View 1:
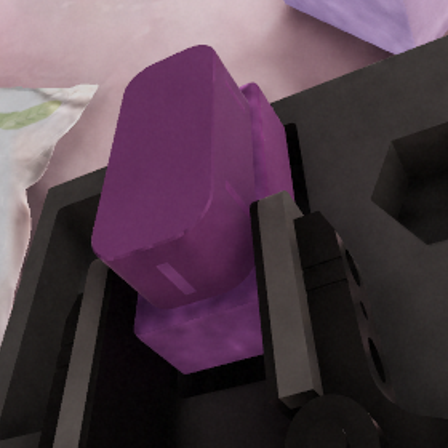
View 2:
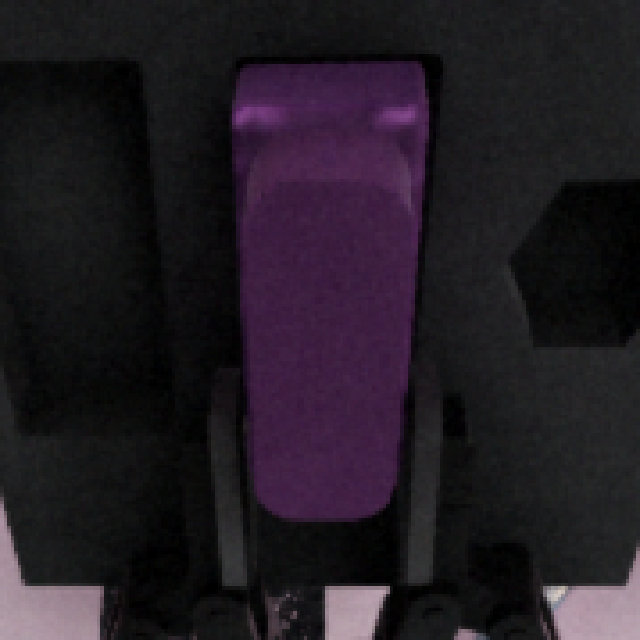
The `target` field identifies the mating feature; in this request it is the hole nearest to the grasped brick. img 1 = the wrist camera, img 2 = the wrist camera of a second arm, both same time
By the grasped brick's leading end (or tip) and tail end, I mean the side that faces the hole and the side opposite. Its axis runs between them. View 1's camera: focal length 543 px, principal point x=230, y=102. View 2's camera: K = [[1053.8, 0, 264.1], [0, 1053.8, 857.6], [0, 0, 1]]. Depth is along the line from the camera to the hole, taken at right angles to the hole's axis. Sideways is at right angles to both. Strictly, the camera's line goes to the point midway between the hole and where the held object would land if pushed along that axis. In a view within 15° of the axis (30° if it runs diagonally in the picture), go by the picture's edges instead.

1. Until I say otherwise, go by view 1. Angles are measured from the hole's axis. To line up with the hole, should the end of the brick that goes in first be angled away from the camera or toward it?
away

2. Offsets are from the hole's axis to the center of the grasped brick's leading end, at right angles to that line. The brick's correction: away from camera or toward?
Toward the camera.

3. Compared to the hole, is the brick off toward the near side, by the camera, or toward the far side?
Toward the far side, 1.6 mm.

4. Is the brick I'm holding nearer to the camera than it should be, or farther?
It's farther than it should be.
